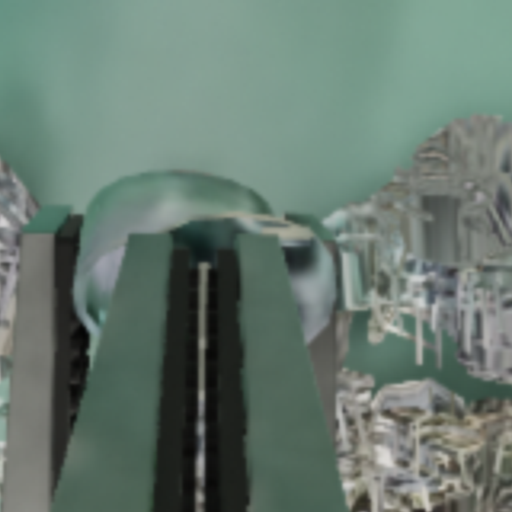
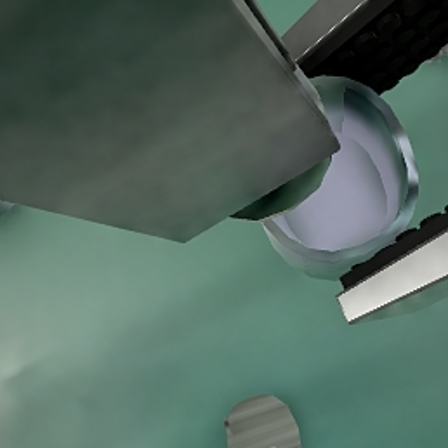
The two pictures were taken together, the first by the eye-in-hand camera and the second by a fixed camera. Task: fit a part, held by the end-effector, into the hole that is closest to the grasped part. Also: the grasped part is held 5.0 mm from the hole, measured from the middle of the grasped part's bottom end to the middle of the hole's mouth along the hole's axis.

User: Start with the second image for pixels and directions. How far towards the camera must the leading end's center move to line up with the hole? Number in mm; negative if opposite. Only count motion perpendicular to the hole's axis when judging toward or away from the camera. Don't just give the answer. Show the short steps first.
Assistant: The second image: leading end at (251, 133), hole at (328, 165)
The first image: leading end at (234, 286), hole at (177, 299)
Let g be the gap along the axis, d the offset away from the second image's camera, and s the offset to the right in the second image
s ≈ -9.2 mm
In the second image it looks 5.0 mm out along the axis: 0.39 g + 0.91 d + 0.12 s = 5.0
In the first image it looks -1.6 mm out along the axis: 0.73 g + 0.17 d + 0.66 s = -1.6
Solving: g = 5.1 mm, d = 4.5 mm
Answer: 4.5

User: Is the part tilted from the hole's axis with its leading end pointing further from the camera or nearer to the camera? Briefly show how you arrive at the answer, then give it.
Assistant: Leading end at (251, 133)
10 mm back along its center line: (222, 106)
If it were straight, that would be at (239, 95)
The difference has a component of 6.3 px nearer to the camera
At about 7.67 px/mm, that's 6.3 / 7.67 = 0.8 mm
Its tail end leans asin(0.8 / 10) = 5° that way, so its leading end points further from the camera
Answer: further

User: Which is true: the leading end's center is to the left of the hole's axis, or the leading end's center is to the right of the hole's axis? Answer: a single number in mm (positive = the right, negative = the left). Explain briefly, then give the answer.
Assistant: Leading end at (251, 133), hole at (328, 165)
Gap along the axis ≈ 5.0 mm
Pushed straight in, it lands at (256, 149)
Its miss has a component of 67.2 px to the left
Scale that way ≈ 7.28 px/mm
Offset = 67.2 / 7.28 = 9.2 mm
Answer: -9.2

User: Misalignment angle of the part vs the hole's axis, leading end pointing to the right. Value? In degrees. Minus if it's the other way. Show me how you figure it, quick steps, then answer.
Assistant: Leading end at (251, 133)
10 mm back along its center line: (222, 106)
If it were straight, that would be at (239, 95)
The difference has a component of 18.7 px to the left
At about 8.55 px/mm, that's 18.7 / 8.55 = 2.2 mm
Its tail end leans asin(2.2 / 10) = 13° that way, so its leading end points to the right
Answer: 13
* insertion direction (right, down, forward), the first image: [0.00, -0.65, 0.76]
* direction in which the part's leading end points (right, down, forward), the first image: [0.02, -0.45, 0.89]
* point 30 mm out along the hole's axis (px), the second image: (319, 37)
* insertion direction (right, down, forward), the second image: [0.09, 0.26, 0.96]
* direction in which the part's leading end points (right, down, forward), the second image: [0.29, 0.13, 0.95]
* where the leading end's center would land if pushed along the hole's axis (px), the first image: (233, 256)
